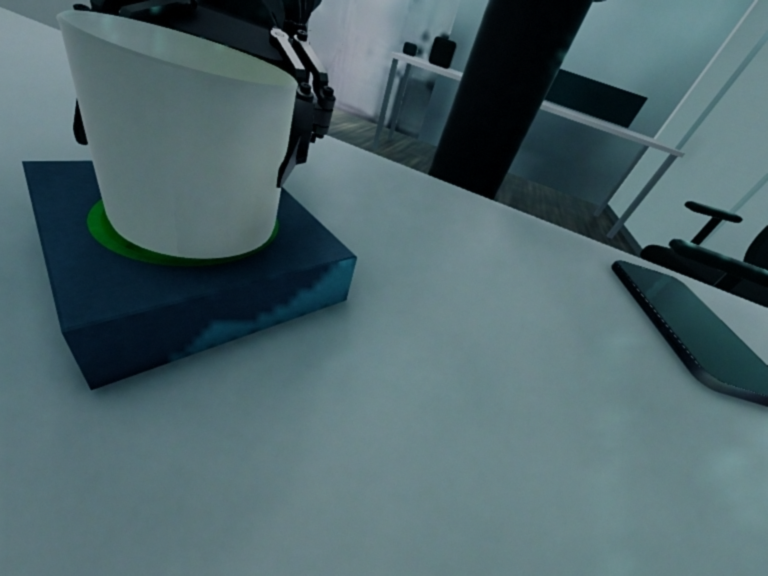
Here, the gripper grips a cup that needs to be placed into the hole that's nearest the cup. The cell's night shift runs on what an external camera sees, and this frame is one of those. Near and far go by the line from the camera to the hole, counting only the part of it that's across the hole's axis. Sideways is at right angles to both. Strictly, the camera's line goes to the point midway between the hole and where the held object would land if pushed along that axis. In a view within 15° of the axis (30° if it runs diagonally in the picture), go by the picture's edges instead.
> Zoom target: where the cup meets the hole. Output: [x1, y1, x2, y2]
[0, 70, 330, 400]
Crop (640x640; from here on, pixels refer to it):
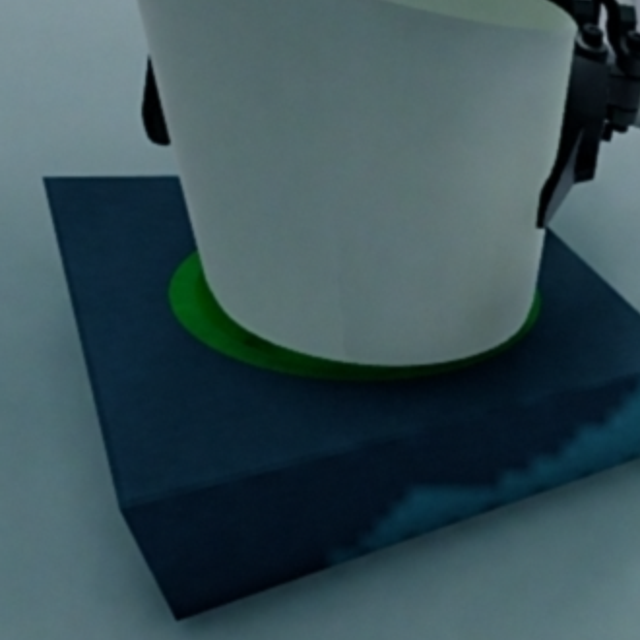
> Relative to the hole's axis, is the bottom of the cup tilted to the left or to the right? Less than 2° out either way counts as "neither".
Left
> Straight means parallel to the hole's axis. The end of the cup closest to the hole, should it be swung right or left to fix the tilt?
It should be swung right.
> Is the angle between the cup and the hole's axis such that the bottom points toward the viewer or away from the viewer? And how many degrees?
0°
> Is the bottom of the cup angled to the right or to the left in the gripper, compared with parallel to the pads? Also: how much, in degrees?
0°
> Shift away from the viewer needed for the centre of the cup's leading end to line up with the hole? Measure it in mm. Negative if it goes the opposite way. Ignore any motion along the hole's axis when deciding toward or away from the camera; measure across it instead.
6.7
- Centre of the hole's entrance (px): (375, 284)
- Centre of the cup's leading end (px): (387, 289)
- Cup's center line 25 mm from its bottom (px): (384, 203)
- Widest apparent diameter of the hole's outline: 326 px
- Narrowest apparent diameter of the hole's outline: 146 px
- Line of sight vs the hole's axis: 60°
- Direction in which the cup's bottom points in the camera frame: [-0.30, 0.76, 0.57]
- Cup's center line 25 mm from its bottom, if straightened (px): (378, 202)
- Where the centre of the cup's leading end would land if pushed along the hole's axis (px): (387, 297)
